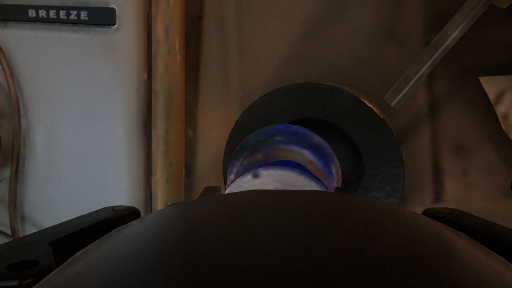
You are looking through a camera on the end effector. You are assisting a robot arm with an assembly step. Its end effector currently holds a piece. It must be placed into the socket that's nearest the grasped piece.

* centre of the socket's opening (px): (307, 174)
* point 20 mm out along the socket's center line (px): (299, 184)
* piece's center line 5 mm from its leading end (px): (281, 186)
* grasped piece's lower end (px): (281, 182)
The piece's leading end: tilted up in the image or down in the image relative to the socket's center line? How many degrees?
up, 6°
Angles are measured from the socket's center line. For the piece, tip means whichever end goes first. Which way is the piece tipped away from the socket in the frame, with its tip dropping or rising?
rising
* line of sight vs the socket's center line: 16°
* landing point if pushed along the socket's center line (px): (289, 174)
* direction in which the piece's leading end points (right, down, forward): [0.07, -0.26, 0.96]
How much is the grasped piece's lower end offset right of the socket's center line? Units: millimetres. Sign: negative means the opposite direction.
-9.3
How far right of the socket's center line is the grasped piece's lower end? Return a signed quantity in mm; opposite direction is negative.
-9.3
